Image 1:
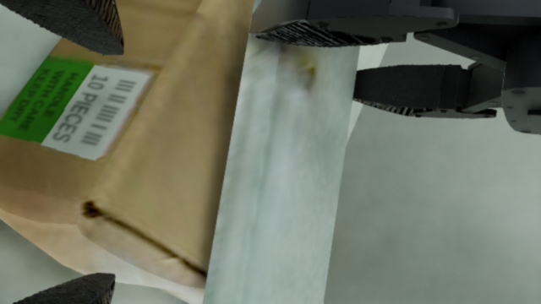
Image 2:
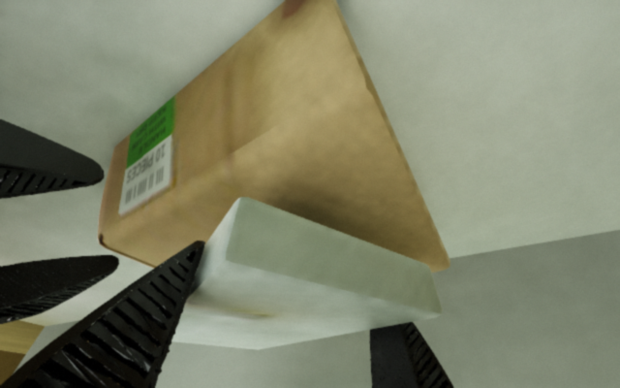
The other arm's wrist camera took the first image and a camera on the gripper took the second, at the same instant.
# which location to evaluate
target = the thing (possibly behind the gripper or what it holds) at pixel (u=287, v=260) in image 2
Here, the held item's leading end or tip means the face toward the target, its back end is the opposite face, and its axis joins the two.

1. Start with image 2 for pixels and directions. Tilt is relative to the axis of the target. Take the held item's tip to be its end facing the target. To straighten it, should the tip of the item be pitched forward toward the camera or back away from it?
The tip should be pitched back away from the camera.
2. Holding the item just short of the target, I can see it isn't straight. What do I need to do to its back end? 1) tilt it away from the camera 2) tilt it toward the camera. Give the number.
2
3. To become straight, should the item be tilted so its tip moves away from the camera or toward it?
It should be tilted so its tip moves away from the camera.
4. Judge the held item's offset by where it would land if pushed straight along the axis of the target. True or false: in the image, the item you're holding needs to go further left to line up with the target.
False
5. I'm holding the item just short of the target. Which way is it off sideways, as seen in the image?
Left.
